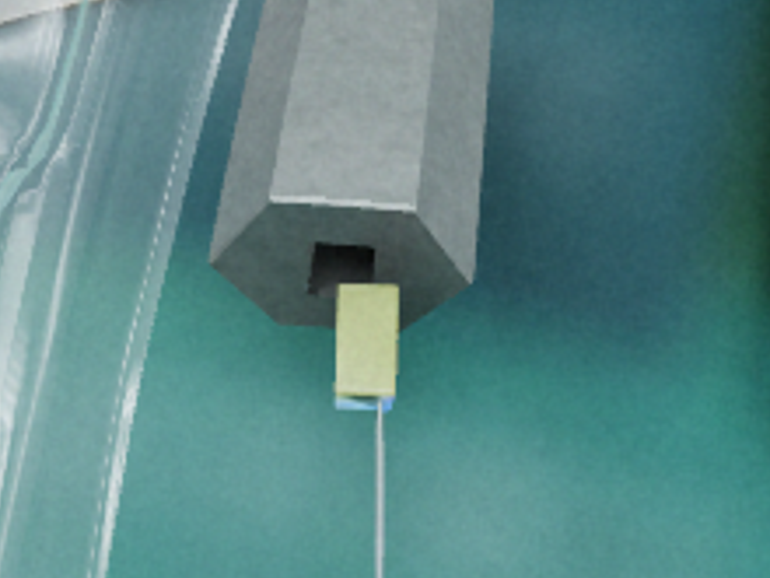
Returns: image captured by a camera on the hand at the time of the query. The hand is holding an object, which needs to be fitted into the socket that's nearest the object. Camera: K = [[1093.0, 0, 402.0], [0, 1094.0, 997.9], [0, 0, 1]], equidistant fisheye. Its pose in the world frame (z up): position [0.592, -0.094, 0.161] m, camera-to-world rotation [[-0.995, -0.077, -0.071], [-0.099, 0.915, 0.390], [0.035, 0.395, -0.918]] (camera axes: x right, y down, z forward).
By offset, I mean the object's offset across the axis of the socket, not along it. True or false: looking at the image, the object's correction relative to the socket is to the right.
False
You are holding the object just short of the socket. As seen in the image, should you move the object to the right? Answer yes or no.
No
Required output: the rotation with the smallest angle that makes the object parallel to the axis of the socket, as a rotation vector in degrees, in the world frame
[19, 1, -4]
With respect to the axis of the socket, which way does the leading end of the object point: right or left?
Left
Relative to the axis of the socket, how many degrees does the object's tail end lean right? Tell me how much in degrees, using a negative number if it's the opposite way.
5
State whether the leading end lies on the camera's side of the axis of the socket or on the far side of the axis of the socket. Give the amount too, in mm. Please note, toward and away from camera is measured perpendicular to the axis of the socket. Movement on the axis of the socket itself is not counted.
Far side, 1 mm
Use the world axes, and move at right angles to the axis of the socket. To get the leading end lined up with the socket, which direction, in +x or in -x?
+x
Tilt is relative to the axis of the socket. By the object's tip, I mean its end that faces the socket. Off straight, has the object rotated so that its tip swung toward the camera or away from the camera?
Toward the camera
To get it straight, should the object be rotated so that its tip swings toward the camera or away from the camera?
Away from the camera
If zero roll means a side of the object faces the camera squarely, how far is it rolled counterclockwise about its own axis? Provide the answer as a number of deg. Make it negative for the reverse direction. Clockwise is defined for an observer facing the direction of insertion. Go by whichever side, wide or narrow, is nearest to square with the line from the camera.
-1
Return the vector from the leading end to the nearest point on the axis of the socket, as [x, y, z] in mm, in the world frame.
[2.8, -0.5, 1.4]
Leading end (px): (367, 293)
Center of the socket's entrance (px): (339, 271)
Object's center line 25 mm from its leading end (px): (360, 539)
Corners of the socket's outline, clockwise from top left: (306, 242), (375, 247), (370, 300), (307, 295)
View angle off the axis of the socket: 55°
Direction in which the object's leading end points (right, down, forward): [0.03, -0.93, -0.36]
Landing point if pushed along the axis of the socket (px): (368, 282)
